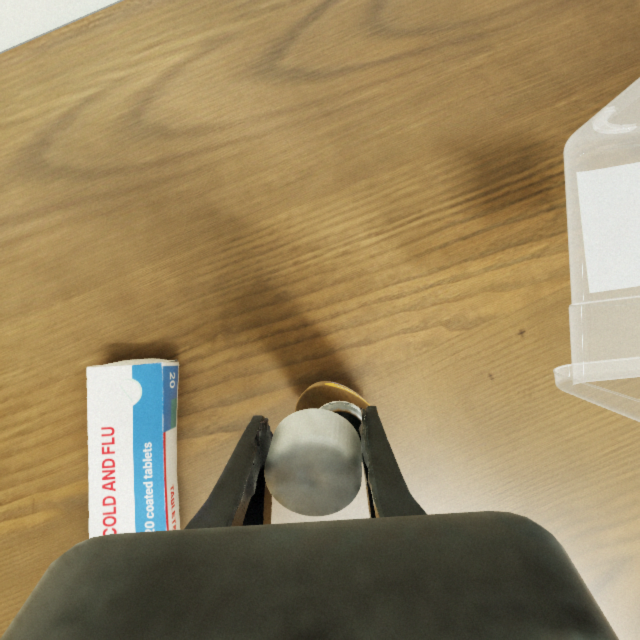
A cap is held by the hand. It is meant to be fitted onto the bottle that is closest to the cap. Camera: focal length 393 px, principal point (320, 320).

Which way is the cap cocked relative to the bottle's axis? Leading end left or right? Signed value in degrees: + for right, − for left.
2

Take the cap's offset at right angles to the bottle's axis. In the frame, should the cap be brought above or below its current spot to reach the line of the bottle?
Below

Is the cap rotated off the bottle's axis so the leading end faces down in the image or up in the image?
Up

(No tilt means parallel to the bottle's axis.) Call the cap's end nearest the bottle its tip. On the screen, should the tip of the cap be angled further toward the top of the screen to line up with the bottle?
No
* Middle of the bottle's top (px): (340, 440)
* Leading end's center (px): (316, 447)
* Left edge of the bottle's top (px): (311, 439)
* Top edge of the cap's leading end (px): (314, 408)
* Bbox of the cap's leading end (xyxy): [272, 408, 361, 484]
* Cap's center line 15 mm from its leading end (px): (312, 478)
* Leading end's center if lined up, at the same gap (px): (342, 462)
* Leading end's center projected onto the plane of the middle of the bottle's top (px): (319, 428)
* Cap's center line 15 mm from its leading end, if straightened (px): (314, 458)
